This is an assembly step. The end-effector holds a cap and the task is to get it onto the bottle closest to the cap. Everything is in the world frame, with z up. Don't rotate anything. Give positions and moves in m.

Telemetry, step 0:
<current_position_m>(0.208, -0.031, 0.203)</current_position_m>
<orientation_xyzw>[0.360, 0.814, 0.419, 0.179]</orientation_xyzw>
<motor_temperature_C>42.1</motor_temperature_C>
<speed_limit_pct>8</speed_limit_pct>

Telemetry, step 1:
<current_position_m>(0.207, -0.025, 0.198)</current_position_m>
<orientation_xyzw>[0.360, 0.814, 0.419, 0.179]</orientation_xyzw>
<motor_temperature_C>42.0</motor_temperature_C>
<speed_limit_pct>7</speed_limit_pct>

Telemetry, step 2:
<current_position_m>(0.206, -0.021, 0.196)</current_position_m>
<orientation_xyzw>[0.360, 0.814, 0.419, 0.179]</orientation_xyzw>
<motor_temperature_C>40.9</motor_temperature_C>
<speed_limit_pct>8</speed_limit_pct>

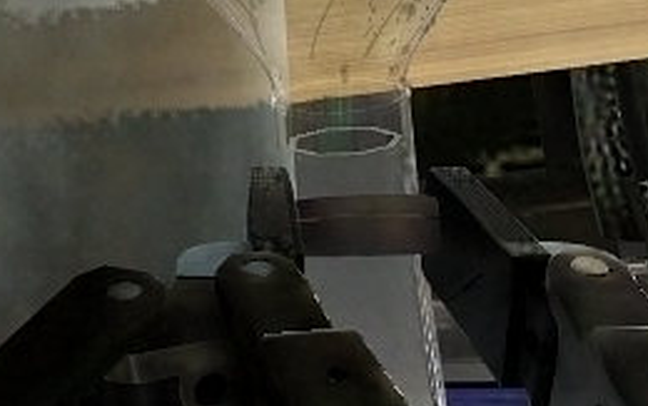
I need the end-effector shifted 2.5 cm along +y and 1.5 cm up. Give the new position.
(0.206, 0.004, 0.211)
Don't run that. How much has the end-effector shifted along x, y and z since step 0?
(-0.002, 0.010, -0.007)
